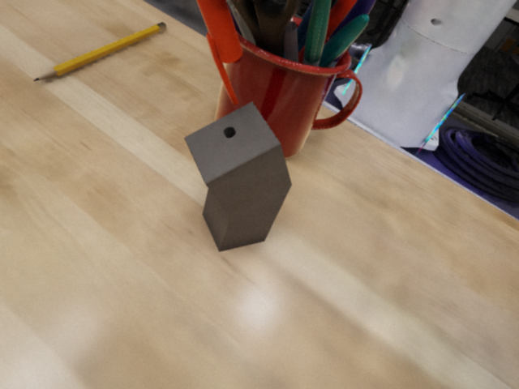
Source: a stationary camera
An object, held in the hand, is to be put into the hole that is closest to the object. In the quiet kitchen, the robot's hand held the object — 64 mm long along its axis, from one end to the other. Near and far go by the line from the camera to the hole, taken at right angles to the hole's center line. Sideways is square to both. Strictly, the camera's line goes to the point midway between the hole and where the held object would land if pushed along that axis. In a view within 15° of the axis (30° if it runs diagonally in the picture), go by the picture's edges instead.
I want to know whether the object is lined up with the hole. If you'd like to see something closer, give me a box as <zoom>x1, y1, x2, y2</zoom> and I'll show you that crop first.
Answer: <zoom>180, 40, 300, 160</zoom>
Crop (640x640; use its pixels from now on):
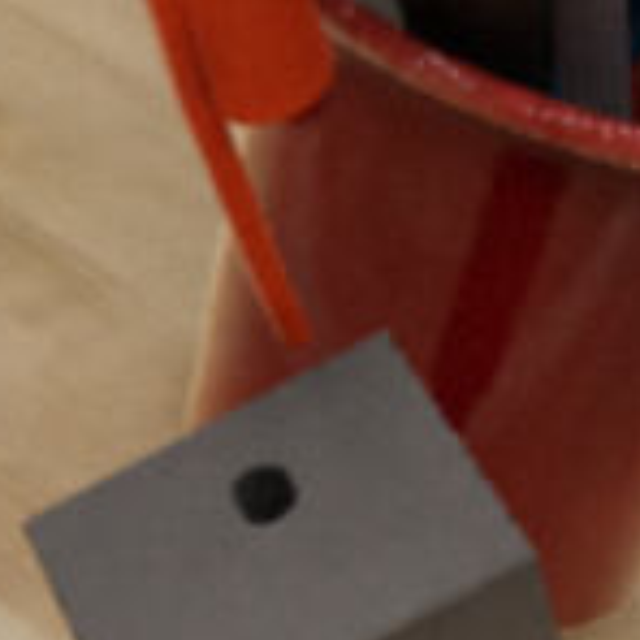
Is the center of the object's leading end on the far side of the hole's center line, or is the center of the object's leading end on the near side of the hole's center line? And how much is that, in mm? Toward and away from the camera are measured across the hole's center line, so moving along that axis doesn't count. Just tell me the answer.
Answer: Far side, 7.7 mm
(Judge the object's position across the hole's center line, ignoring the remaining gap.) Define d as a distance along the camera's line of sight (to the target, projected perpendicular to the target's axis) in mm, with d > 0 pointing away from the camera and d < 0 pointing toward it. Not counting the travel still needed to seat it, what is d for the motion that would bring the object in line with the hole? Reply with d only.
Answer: -7.7
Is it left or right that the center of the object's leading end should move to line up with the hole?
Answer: Left
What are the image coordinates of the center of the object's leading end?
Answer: [298, 341]
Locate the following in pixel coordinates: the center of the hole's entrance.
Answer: [265, 493]
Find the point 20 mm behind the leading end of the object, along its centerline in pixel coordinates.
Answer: [218, 146]
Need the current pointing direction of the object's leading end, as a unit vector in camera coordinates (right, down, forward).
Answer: [0.22, 0.47, 0.86]
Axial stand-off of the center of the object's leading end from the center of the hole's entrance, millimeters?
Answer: 6.6 mm
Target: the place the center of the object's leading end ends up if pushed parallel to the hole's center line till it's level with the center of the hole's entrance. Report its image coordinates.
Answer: [319, 395]
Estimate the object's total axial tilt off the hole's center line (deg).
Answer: 1°
